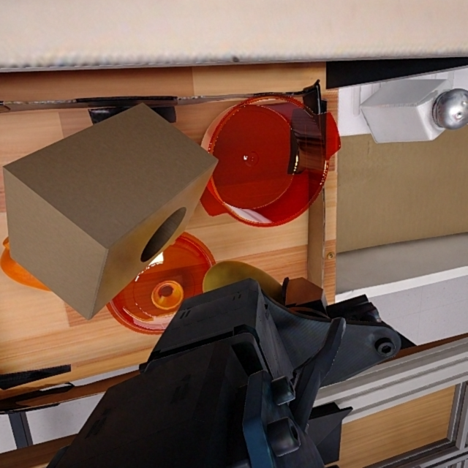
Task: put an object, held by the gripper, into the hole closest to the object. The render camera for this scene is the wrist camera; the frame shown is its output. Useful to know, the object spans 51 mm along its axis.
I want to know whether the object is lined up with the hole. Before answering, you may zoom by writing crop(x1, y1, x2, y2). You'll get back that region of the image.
crop(100, 170, 240, 310)
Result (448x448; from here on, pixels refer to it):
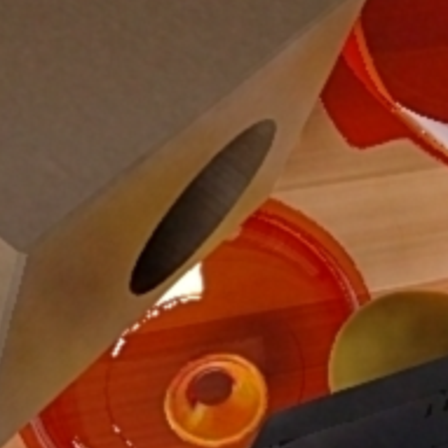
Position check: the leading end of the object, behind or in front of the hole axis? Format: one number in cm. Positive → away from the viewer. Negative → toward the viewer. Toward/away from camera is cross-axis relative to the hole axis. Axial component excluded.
-0.5
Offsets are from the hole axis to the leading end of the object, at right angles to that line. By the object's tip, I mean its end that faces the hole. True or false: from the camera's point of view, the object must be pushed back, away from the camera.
True
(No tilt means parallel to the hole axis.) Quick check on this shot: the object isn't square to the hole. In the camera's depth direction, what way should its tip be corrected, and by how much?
Away from the camera, 10°
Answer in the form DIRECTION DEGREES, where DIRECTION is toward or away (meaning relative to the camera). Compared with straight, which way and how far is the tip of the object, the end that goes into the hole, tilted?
toward 10
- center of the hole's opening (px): [203, 208]
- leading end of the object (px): [346, 322]
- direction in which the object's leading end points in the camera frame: [-0.78, -0.61, -0.10]
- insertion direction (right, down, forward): [-0.79, -0.61, 0.07]
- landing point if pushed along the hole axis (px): [197, 206]
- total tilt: 10°
